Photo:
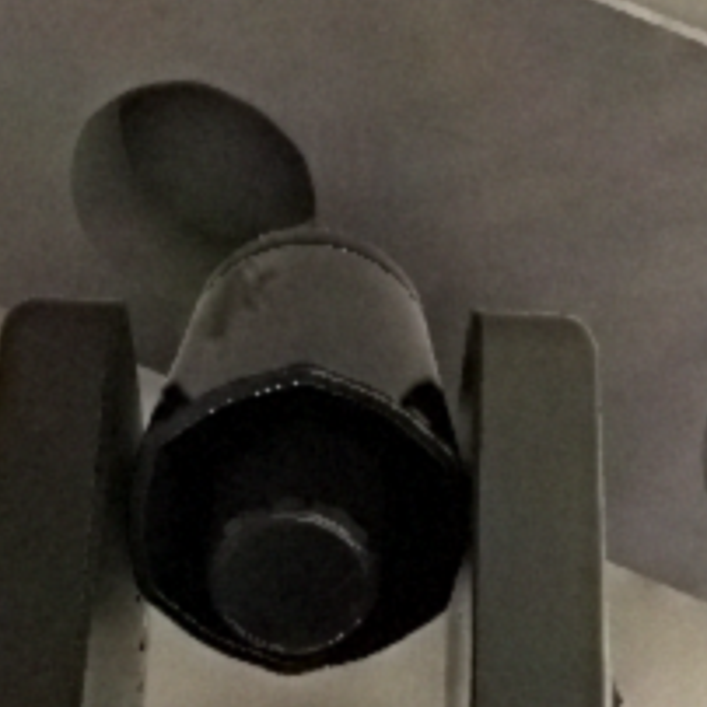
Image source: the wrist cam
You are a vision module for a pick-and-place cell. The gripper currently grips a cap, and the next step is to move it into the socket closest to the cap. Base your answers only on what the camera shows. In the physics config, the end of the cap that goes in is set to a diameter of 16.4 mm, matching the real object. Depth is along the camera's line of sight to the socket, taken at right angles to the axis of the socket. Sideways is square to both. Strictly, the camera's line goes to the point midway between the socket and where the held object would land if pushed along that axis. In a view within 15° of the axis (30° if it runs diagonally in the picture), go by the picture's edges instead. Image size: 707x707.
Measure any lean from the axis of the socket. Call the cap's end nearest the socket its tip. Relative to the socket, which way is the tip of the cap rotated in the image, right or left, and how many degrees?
Left, 8 degrees
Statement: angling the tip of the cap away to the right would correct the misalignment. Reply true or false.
true
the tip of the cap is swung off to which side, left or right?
left
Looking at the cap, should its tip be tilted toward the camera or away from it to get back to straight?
toward
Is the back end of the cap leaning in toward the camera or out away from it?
toward
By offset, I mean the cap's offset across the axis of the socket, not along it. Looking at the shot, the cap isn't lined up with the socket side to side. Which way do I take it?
Left
